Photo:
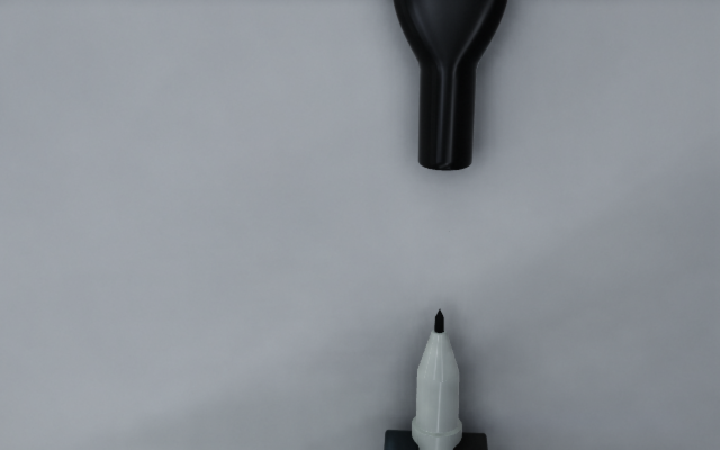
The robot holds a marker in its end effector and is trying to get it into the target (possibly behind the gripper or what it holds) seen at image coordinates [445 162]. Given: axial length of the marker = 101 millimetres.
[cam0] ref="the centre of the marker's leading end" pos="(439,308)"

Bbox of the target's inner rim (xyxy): [421, 156, 468, 169]
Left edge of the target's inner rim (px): (421,162)
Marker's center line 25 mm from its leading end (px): (437,420)
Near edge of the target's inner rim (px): (444,169)
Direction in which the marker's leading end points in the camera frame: [-0.01, -0.97, -0.24]
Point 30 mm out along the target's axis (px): (440,306)
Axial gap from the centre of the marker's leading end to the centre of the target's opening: 30 mm
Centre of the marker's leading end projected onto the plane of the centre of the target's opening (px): (444,162)
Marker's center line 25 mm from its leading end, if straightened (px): (436,411)
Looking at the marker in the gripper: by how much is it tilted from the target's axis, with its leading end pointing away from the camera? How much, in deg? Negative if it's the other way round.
7
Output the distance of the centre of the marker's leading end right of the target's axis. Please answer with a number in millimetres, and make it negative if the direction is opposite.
0
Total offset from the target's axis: 0 mm
